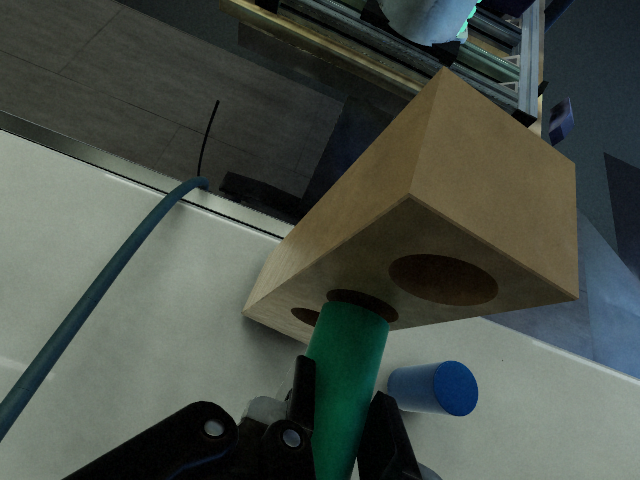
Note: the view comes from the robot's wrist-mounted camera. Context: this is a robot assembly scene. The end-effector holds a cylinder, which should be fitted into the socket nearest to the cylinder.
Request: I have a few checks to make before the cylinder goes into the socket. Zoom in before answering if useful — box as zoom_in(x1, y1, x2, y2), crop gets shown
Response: zoom_in(240, 230, 460, 450)
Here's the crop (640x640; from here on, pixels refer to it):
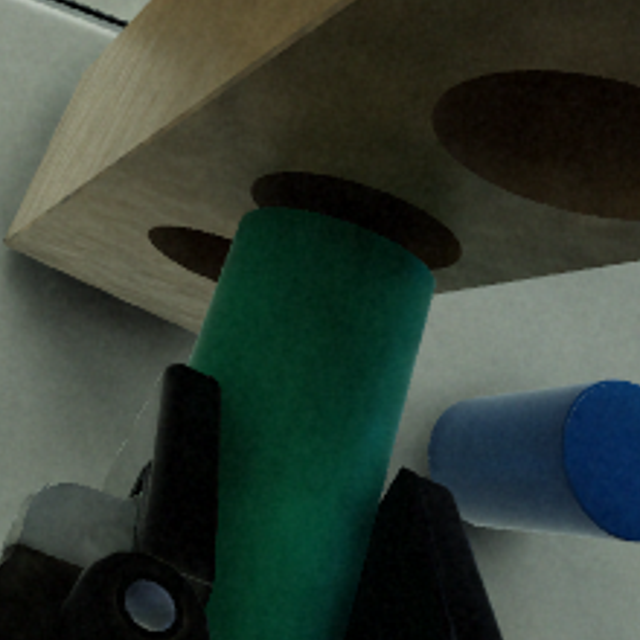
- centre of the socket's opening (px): (353, 223)
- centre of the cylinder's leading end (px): (336, 251)
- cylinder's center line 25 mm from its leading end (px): (283, 422)
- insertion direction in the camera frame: [0.33, -0.82, 0.47]
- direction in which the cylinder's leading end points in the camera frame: [0.34, -0.82, 0.46]
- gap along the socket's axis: 2.6 mm
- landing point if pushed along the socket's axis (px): (341, 234)
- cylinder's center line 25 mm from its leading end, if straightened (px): (284, 422)

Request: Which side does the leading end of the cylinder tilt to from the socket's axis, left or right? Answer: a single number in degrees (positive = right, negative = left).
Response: 0

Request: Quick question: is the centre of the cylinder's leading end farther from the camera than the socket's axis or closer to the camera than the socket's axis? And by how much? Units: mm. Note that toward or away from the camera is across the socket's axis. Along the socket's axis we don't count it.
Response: 6.2 mm farther

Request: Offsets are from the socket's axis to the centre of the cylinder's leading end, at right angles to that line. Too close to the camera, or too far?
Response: Too far.
